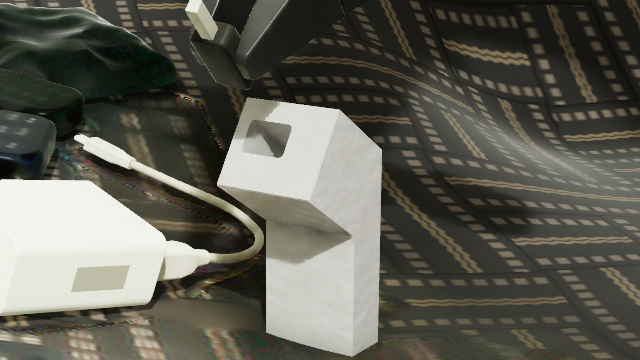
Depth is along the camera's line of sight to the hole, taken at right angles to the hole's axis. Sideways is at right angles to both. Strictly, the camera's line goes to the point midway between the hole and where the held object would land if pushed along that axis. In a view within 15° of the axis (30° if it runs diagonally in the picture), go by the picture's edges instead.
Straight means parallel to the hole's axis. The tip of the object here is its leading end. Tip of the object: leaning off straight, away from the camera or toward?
Away
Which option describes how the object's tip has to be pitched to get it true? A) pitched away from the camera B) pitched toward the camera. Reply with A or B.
B
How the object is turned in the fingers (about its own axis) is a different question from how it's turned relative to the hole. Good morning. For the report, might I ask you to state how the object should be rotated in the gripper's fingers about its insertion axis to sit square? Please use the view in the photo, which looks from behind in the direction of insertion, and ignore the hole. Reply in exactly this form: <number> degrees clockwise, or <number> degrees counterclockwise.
4 degrees clockwise
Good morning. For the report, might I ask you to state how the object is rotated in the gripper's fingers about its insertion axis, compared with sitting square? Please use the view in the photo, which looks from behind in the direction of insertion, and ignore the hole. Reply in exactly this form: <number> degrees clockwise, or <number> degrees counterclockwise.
4 degrees counterclockwise
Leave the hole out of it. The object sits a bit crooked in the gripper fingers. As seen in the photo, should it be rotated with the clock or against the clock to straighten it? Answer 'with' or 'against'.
with
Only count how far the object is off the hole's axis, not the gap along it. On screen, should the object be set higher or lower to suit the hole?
lower
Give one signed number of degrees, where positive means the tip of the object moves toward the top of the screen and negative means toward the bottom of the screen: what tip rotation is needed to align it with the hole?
10
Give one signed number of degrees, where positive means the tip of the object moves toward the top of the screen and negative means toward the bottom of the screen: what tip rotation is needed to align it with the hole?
10
